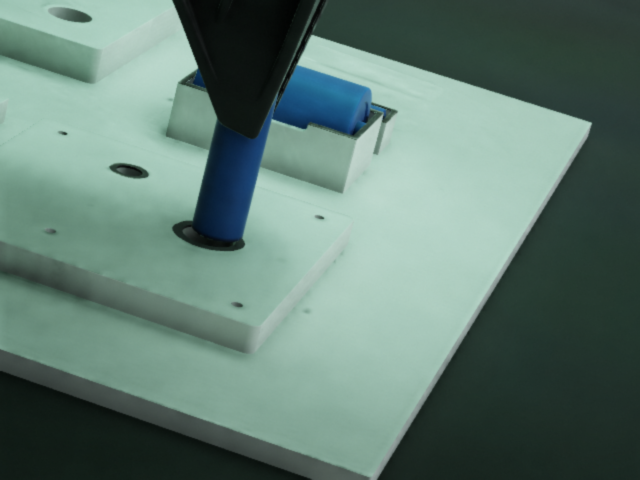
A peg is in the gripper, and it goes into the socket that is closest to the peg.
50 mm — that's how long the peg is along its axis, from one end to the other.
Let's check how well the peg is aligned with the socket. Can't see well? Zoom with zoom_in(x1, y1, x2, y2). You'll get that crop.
zoom_in(90, 80, 300, 290)
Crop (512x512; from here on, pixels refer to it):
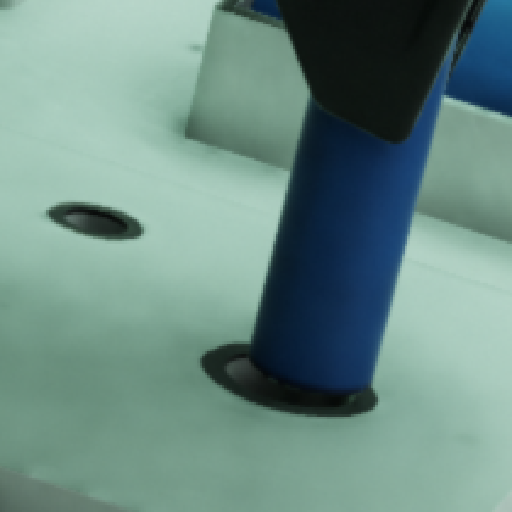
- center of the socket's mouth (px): (291, 379)
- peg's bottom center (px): (309, 371)
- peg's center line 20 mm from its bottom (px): (344, 224)
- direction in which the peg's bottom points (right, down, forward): [-0.24, 0.91, 0.35]
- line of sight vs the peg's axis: 69 degrees
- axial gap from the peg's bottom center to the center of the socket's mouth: 1.7 mm
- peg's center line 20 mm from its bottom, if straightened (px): (345, 224)
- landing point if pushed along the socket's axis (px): (306, 383)

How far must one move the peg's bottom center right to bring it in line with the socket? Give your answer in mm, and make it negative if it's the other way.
-2.0

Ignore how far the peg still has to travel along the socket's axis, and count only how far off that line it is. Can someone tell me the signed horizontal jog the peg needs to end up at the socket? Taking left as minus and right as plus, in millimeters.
-2.0 mm

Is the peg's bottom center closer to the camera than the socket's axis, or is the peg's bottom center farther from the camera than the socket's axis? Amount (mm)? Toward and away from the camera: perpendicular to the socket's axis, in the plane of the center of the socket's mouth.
0.2 mm closer

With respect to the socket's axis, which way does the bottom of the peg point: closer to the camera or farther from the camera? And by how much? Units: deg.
0 degrees
